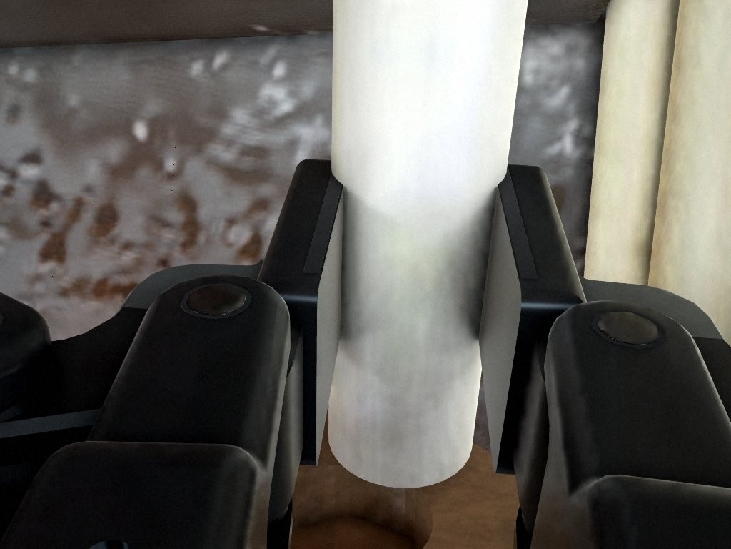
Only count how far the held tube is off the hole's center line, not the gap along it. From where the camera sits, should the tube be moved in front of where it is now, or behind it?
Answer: in front

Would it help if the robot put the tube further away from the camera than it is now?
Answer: No

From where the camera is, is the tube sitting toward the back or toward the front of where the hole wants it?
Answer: back

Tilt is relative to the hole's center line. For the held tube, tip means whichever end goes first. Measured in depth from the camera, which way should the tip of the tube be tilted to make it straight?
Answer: Toward the camera

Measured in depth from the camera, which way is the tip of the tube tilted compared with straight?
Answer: Away from the camera

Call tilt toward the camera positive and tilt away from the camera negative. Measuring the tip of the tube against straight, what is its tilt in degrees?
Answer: -7°

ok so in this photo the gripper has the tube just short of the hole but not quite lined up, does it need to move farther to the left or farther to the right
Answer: farther to the left

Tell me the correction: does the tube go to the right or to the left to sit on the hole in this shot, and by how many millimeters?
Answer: To the left, 8 millimeters

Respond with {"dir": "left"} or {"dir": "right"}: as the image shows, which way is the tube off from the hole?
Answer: {"dir": "right"}
